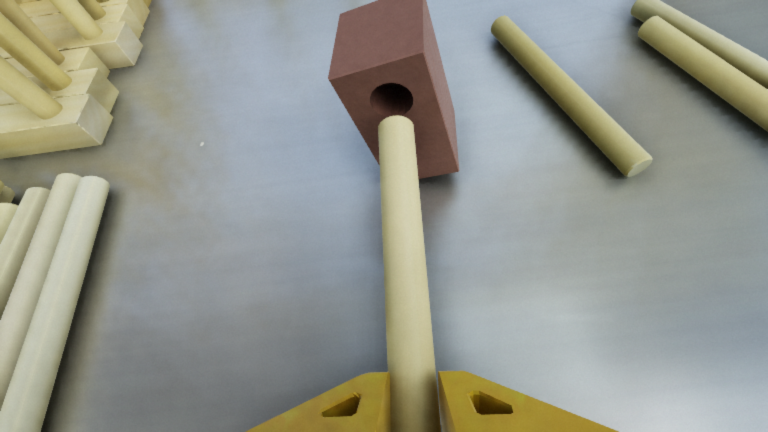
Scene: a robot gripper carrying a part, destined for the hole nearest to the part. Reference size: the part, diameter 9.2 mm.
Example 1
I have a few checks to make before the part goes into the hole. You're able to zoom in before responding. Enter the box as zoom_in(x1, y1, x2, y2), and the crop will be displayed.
zoom_in(280, 40, 500, 260)
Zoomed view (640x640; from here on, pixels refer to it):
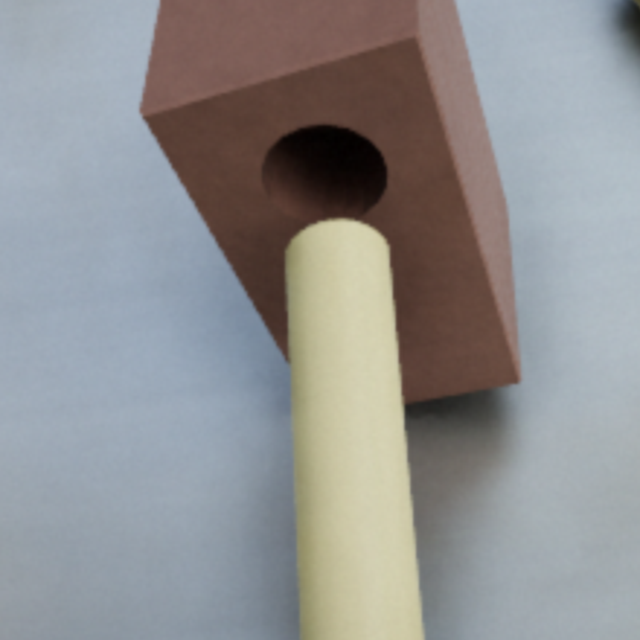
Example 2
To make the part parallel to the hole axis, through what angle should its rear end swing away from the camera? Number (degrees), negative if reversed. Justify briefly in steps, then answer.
If it were straight, the part would be seen about 45° from end-on
It's seen about 52° from end-on
Its rear end leans 52 - 45 = 7° further from the camera, so its leading end points nearer to the camera
Final answer: -7
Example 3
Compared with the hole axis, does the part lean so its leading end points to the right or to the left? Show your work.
Leading end at [336, 249]
30 mm back along its center line: [356, 565]
If it were straight, that would be at [325, 546]
The difference has a component of 32.7 px to the right
At about 13.26 px/mm, that's 32.7 / 13.26 = 2.5 mm
Its rear end leans asin(2.5 / 30) = 5° that way, so its leading end points to the left
Final answer: left
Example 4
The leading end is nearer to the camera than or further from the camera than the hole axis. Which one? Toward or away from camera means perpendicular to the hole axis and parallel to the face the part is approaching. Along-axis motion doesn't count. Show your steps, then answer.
Leading end at [336, 249], hole at [324, 177]
Gap along the axis ≈ 8.4 mm
Pushed straight in, it lands at [338, 183]
Its miss has a component of 6.1 px further from the camera
Scale that way ≈ 8.48 px/mm
Offset = 6.1 / 8.48 = 0.7 mm
Final answer: further
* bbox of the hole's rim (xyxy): [261, 125, 387, 224]
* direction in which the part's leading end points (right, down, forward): [-0.04, -0.91, 0.41]
